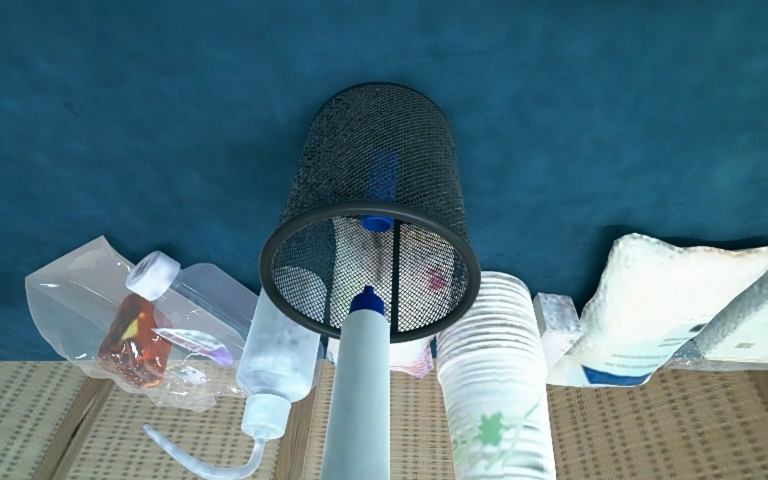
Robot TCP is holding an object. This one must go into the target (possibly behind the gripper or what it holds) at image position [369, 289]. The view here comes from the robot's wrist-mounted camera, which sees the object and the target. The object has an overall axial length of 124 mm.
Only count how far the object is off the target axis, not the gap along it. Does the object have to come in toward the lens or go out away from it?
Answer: out
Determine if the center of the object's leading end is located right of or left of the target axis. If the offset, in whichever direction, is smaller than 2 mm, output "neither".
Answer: neither
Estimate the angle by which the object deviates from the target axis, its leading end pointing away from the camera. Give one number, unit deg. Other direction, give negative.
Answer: 17
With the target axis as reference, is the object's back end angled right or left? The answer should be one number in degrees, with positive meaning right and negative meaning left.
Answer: 1
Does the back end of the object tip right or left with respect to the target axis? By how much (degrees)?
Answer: right, 1 deg
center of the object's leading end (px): x=368, y=288
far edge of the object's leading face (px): x=368, y=293
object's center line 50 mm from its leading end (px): x=361, y=387
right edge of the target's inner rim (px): x=468, y=297
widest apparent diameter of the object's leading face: 11 px
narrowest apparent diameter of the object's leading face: 9 px
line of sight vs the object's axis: 36 deg
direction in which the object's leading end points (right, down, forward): [0.01, -0.49, 0.87]
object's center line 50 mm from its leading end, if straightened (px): x=357, y=414
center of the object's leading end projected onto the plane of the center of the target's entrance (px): x=369, y=282
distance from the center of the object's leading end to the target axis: 0.4 cm
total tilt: 17 deg
